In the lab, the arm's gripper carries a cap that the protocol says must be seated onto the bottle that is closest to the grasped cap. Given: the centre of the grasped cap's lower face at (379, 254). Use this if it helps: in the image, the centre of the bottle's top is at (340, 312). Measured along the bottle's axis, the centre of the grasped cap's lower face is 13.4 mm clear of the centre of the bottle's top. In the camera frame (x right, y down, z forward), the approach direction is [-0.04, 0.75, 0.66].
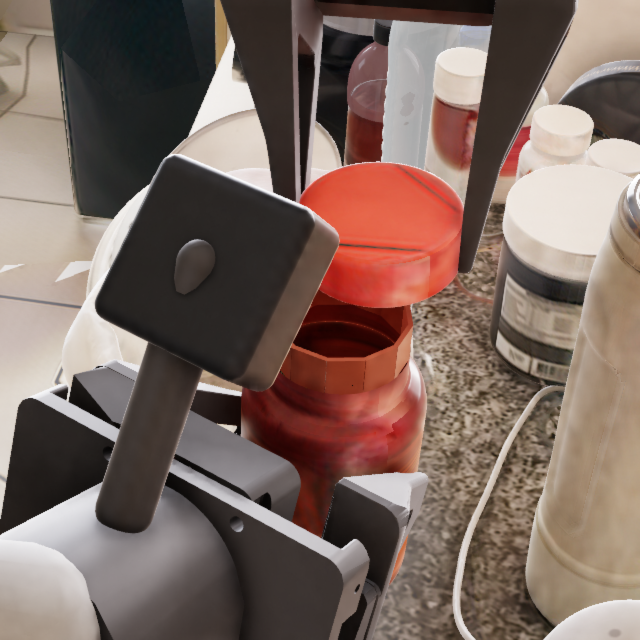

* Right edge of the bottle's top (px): (412, 318)
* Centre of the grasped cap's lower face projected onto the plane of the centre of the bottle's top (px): (376, 291)
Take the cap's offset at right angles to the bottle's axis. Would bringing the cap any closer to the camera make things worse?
No
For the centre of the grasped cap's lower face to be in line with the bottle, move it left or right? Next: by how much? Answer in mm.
9.6 mm left
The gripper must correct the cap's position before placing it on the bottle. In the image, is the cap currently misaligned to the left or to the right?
To the right
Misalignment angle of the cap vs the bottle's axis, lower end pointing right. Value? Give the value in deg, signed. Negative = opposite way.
3
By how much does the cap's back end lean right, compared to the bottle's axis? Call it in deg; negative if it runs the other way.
-3
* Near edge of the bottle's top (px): (336, 361)
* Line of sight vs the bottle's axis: 49°
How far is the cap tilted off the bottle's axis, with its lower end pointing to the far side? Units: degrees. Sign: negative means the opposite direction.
1
